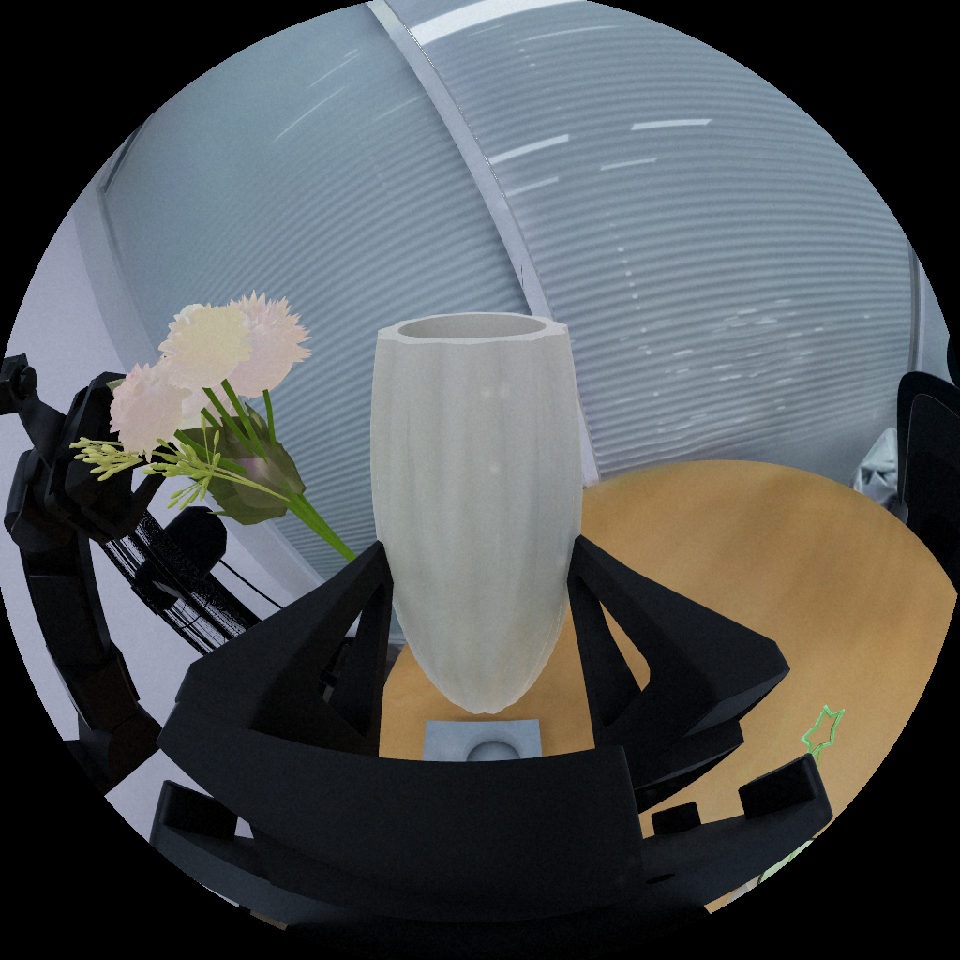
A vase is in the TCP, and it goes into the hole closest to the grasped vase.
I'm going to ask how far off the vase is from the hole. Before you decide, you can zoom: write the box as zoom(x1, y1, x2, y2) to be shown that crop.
zoom(260, 270, 810, 820)
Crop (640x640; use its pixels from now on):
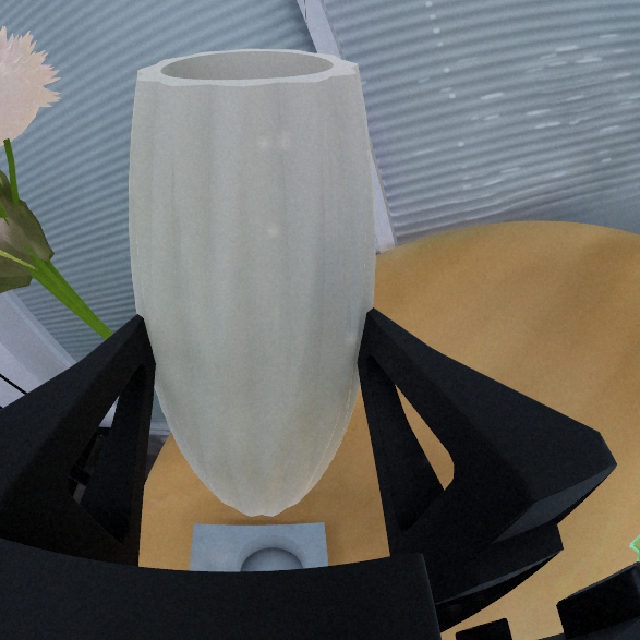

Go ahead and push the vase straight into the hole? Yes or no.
No. Tilt the vase's tail end 10° away from the viewer, pivoting on its leading end. Move the vase 4 mm to the right. Then guide it straight in.

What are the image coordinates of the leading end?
[261, 478]

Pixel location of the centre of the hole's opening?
[271, 564]

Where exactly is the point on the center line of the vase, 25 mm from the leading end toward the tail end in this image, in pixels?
[260, 463]

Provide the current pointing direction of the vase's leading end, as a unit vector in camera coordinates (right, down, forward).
[0.02, 0.81, 0.58]

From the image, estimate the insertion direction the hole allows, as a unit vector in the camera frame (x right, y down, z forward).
[0.04, 0.90, 0.44]

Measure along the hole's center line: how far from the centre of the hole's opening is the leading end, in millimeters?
Unclear from this far: about 163 to 205 mm. A closer look would settle it.

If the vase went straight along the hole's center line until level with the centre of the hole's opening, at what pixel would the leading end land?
[267, 564]
